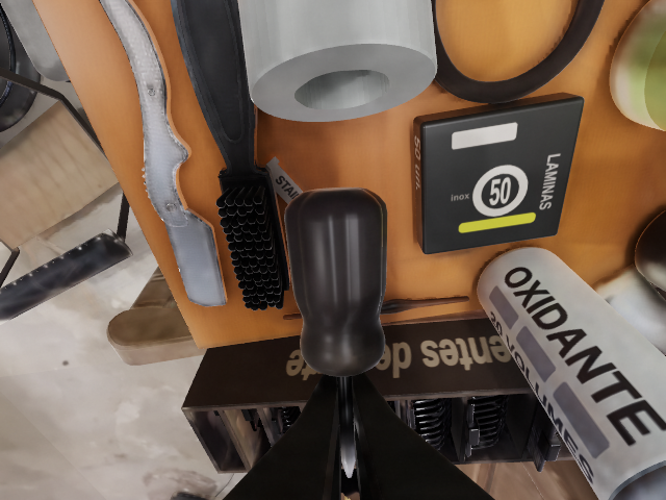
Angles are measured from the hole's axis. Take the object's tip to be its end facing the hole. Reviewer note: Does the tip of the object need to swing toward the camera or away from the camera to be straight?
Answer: The tip needs to swing 10° away from the camera.
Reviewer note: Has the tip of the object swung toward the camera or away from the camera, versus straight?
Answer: The tip has swung 10° toward the camera.
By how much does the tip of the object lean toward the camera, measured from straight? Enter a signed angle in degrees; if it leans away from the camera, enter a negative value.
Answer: 10°
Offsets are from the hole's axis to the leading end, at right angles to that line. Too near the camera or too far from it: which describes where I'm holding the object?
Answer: Too near the camera.
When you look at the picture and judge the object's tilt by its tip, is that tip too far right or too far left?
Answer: The tip is too far right.
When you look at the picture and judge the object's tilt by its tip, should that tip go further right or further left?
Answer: The tip should go further left.
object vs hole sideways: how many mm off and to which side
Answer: 4.9 mm, left
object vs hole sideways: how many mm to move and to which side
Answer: 4.9 mm, right
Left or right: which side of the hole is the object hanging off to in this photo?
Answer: left
